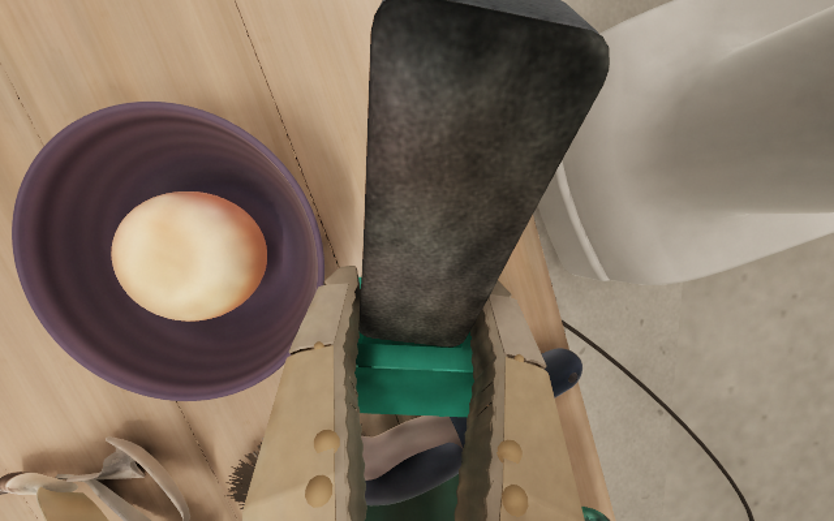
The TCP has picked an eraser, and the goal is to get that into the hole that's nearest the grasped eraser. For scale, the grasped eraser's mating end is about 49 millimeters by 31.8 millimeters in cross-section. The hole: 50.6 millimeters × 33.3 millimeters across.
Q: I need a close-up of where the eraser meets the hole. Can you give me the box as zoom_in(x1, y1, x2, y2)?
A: zoom_in(170, 1, 690, 521)
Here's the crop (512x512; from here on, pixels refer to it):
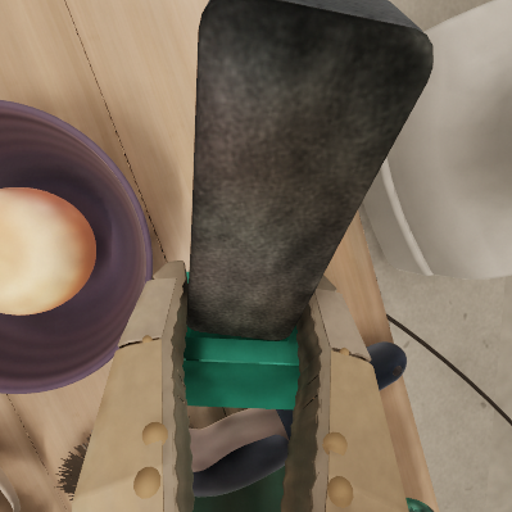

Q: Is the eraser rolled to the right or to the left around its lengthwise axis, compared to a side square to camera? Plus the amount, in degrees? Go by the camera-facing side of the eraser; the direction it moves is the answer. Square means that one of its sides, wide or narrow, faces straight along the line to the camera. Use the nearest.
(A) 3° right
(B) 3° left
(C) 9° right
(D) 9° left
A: C

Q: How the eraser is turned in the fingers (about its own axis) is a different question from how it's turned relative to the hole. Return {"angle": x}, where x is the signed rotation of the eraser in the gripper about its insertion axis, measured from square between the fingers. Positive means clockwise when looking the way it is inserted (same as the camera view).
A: {"angle": 2}

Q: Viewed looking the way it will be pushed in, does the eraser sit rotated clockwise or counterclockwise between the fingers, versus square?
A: clockwise

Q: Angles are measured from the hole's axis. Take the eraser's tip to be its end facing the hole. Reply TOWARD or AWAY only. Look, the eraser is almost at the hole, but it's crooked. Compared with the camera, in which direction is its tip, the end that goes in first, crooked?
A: AWAY

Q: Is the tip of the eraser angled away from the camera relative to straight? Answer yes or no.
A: yes

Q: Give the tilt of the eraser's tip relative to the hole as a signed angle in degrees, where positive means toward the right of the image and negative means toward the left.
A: -5°

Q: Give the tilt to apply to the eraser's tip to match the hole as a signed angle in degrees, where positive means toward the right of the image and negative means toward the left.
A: +5°

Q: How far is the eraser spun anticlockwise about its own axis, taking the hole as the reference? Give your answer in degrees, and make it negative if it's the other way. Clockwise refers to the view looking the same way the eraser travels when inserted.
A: -1

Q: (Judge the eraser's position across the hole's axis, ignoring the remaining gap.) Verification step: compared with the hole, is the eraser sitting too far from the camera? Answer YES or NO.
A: NO

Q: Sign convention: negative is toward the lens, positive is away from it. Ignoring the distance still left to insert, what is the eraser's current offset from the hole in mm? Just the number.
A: -1.7

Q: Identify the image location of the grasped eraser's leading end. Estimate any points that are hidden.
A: [238, 309]

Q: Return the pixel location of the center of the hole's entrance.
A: [238, 312]

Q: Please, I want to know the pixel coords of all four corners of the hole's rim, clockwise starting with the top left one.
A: [193, 287], [283, 292], [289, 341], [184, 337]

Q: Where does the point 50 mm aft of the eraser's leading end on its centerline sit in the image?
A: [255, 243]

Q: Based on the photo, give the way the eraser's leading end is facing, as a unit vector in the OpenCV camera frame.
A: [-0.15, 0.65, 0.75]

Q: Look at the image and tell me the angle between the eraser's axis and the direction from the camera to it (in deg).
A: 32°

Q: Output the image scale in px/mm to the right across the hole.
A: 1.9

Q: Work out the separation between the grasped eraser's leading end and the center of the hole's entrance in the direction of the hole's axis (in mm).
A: 4.5 mm

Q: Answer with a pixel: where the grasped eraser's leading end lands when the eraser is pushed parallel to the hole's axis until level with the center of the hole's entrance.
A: [237, 315]

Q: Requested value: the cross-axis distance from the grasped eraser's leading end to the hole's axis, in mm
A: 1.7 mm
